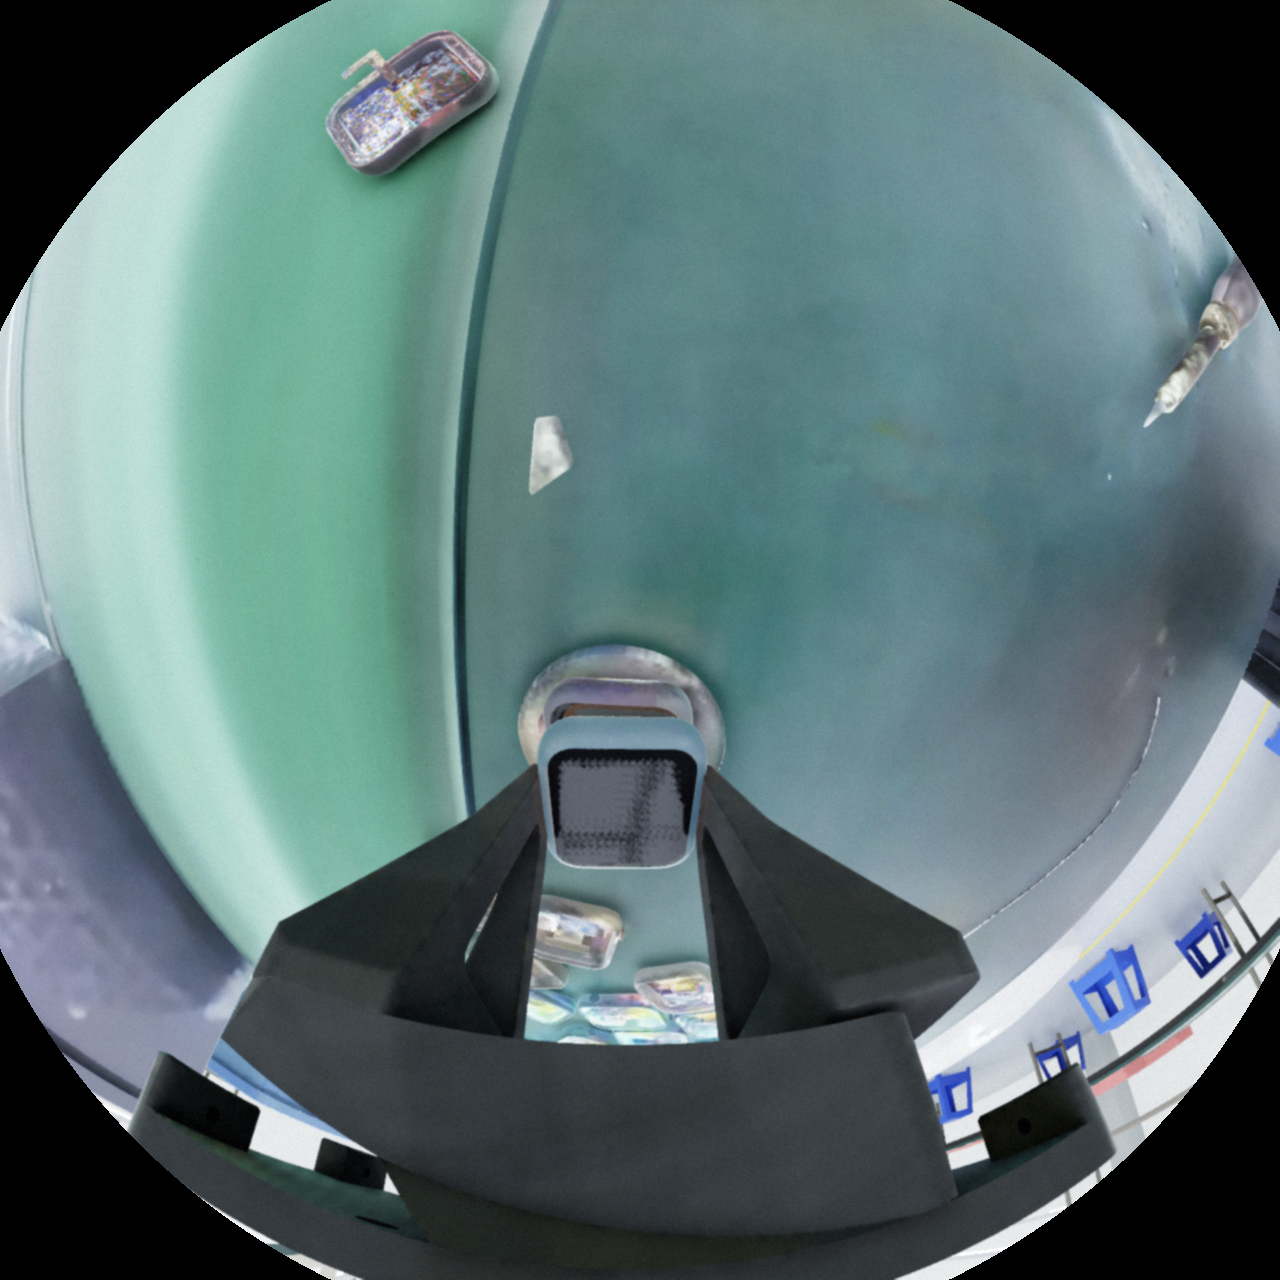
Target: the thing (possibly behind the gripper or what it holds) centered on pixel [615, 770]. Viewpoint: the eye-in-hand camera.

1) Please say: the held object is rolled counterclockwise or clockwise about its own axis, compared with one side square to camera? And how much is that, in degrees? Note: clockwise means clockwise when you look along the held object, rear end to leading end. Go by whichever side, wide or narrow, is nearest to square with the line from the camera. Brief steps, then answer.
Across its leading end, its midline runs from (545, 787) to (696, 788)
Square to the camera, that would run from (545, 788) to (697, 786)
So it's rolled about 1° clockwise
Answer: clockwise, 1°

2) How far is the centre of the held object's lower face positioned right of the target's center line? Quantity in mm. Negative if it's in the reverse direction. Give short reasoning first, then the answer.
Leading end at (621, 788), target at (615, 770)
Gap along the axis ≈ 7.0 mm
Pushed straight on, it lands at (624, 770)
Its miss has a component of 8.9 px right
Scale that way ≈ 3.98 px/mm
Offset = 8.9 / 3.98 = 2.2 mm
Answer: 2.2

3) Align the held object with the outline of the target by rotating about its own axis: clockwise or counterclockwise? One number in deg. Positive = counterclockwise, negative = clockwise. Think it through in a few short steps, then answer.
Across its leading end, its midline runs from (545, 787) to (696, 788)
Matched to the target, that would run from (545, 789) to (697, 785)
So it's rolled about 3° clockwise
Answer: 3

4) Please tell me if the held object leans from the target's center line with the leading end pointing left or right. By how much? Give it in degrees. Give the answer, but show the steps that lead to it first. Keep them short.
Leading end at (621, 788)
10 mm back along its center line: (621, 818)
If it were straight, that would be at (615, 818)
The difference has a component of 6.0 px right
At about 4.47 px/mm, that's 6.0 / 4.47 = 1.3 mm
Its rear end leans asin(1.3 / 10) = 7° that way, so its leading end points left
Answer: left, 7°

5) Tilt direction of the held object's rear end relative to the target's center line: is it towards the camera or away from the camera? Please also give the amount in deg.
towards, 1°

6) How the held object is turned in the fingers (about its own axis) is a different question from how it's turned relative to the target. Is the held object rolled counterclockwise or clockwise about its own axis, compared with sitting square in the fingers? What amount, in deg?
clockwise, 1°
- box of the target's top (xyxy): [546, 701, 685, 826]
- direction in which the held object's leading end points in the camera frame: [-0.04, -0.42, 0.91]
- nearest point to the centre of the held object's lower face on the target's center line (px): (611, 788)
